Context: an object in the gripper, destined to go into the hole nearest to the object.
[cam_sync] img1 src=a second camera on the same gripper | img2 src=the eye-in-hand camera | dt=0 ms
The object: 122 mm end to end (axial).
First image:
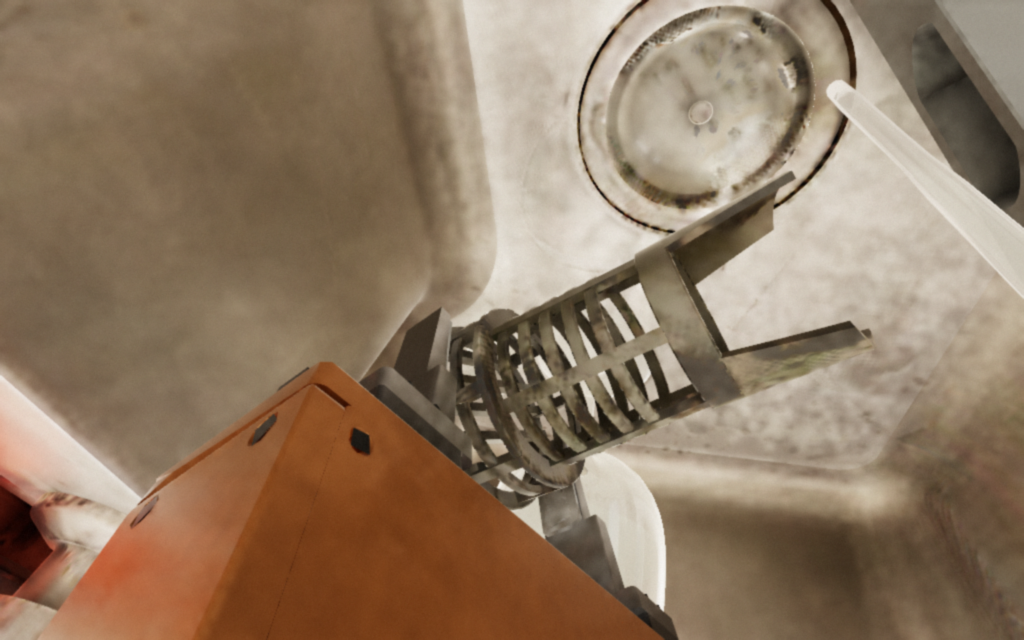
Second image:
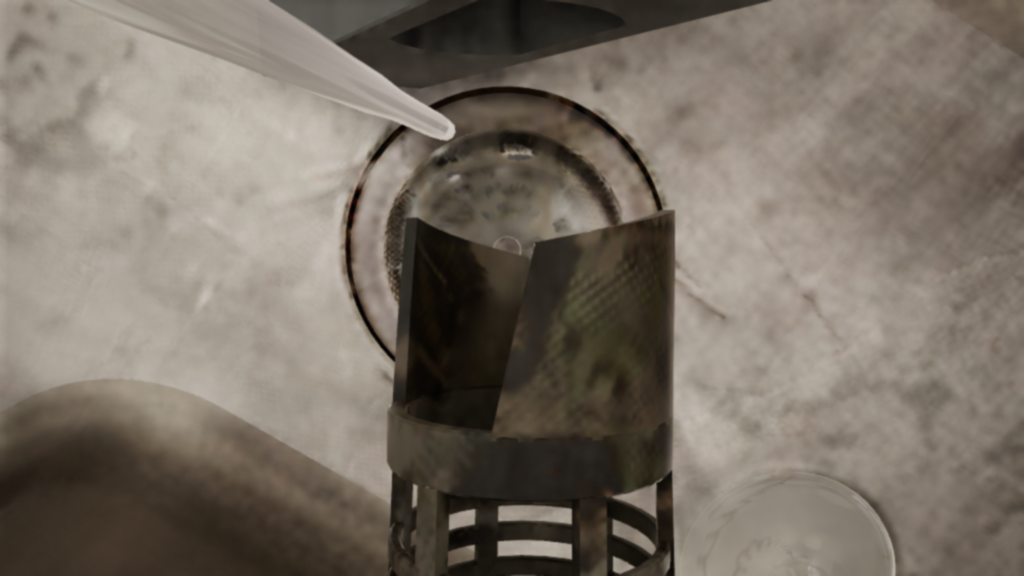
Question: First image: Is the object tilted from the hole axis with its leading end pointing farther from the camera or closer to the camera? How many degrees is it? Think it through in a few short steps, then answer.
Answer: If it were straight, the object would be seen about 88° from end-on
It's seen about 80° from end-on
Its rear end leans 88 - 80 = 8° closer to the camera, so its leading end points farther from the camera
Answer: Farther, 8 deg
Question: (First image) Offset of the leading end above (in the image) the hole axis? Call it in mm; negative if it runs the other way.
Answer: -20.7
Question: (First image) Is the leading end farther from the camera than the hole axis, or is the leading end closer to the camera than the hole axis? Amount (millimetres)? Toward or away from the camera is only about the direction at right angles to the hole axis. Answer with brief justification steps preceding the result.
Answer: The first image: leading end at x=833, y=255, hole at x=959, y=119
The second image: leading end at x=531, y=213, hole at x=503, y=32
Let g be the gap along the axis, d the offset away from the first image's camera, and s the offset downward in the first image
s ≈ 20.7 mm
In the first image it looks 31.9 mm out along the axis: 0.97 g + 0.25 d - 0.01 s = 31.9
In the second image it looks 4.6 mm across the axis (right is positive): 0.59 d + 0.81 s = 4.6
Solving: g = 38.4 mm, d = -20.6 mm
Answer: Closer, 20.6 mm
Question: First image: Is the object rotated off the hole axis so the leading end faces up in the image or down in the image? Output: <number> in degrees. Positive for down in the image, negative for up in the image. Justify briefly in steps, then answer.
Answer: Leading end at x=833, y=255
50 mm back along its center line: x=660, y=334
If it were straight, that would be at x=659, y=321
The difference has a component of 11.4 px down in the image
At about 3.16 px/mm, that's 11.4 / 3.16 = 3.6 mm
Its rear end leans asin(3.6 / 50) = 4° that way, so its leading end points up in the image
Answer: -4
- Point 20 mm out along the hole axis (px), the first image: x=871, y=159
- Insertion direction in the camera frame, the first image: [0.77, -0.35, -0.53]
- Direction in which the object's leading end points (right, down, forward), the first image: [0.81, -0.44, -0.40]
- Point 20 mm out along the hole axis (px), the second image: x=504, y=125
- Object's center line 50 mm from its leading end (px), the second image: x=529, y=481
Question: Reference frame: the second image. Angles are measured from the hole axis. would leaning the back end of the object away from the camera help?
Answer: yes
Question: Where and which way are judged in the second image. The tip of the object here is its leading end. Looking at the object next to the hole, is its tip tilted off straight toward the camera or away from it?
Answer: Its tip is tilted off away from the camera.
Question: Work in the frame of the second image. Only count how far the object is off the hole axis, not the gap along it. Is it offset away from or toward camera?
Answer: Toward
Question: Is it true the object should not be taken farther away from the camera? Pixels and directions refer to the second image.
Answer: No
